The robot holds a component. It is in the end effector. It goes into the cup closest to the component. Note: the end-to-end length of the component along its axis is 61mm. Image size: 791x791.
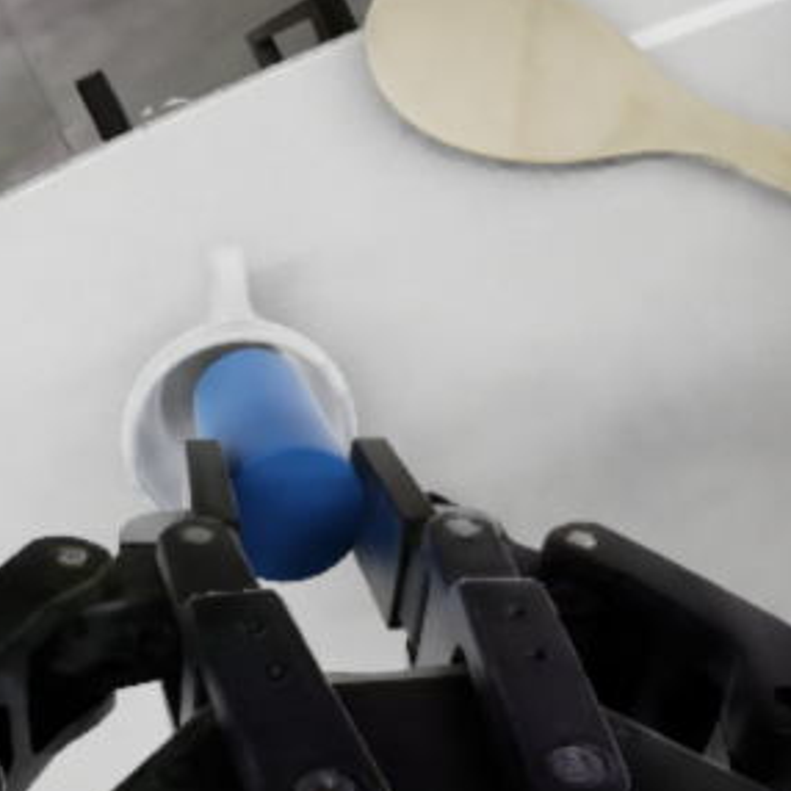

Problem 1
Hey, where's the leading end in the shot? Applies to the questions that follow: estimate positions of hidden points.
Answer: (250, 404)

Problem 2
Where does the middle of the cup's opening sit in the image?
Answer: (242, 445)

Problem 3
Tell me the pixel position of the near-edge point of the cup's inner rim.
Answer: (210, 347)

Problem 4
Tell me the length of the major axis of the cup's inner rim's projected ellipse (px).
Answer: 213 px

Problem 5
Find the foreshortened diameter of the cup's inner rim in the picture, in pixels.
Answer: 194 px

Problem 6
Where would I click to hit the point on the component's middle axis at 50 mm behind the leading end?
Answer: (283, 492)

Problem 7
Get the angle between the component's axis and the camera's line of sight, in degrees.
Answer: 22 degrees

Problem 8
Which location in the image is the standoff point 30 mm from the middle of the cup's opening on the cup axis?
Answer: (256, 494)

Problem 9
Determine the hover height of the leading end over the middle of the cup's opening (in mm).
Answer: 5.3 mm

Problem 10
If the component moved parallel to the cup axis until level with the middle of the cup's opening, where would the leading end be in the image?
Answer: (248, 397)

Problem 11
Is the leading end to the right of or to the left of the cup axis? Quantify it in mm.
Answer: Right, 5.2 mm

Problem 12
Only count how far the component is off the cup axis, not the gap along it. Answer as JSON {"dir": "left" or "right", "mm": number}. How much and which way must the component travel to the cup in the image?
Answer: {"dir": "left", "mm": 5.2}

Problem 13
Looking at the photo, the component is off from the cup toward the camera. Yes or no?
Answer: Yes

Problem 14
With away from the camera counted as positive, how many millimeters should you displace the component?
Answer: 12.4 mm
